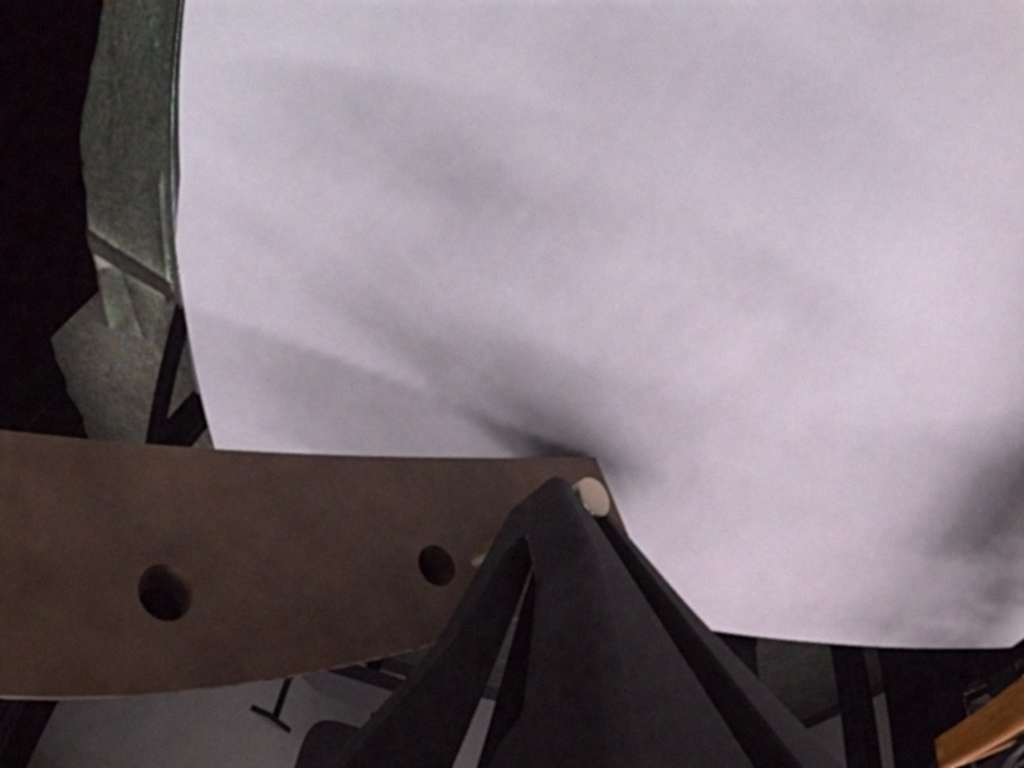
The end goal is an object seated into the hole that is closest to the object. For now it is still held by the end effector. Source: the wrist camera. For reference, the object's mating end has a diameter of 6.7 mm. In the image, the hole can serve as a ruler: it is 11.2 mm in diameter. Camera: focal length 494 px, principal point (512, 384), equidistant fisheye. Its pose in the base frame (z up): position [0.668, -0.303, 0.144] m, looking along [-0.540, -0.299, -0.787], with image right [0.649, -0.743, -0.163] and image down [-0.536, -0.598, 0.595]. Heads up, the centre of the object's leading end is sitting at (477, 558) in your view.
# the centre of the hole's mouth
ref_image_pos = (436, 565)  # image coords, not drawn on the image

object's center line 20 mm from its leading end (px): (528, 532)
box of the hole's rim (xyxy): [418, 544, 455, 586]
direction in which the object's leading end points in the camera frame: [-0.59, 0.53, 0.61]
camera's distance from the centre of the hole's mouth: 12.8 cm
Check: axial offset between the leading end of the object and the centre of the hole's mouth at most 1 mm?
no
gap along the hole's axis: 11.7 mm
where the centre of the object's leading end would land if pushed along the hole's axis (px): (450, 571)
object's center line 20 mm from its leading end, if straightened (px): (534, 529)
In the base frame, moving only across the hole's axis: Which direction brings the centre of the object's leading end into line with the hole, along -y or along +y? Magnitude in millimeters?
4.2 mm +y
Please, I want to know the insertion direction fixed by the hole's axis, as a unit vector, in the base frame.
[-1.00, 0.00, 0.00]
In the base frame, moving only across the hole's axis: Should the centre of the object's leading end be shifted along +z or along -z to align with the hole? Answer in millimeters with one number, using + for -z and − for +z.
-0.4
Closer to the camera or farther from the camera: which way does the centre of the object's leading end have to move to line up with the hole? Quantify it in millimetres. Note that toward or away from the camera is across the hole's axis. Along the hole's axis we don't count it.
2.9 mm closer
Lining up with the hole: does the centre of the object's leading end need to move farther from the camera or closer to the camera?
closer
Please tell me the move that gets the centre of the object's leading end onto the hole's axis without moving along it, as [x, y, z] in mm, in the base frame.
[0.0, 4.2, 0.4]
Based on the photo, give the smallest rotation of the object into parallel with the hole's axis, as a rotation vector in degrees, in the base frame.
[0, 4, -3]
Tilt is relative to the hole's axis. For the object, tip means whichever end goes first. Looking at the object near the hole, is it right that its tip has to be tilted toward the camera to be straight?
Yes
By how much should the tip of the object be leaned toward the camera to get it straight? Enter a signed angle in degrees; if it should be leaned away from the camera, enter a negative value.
5.5°
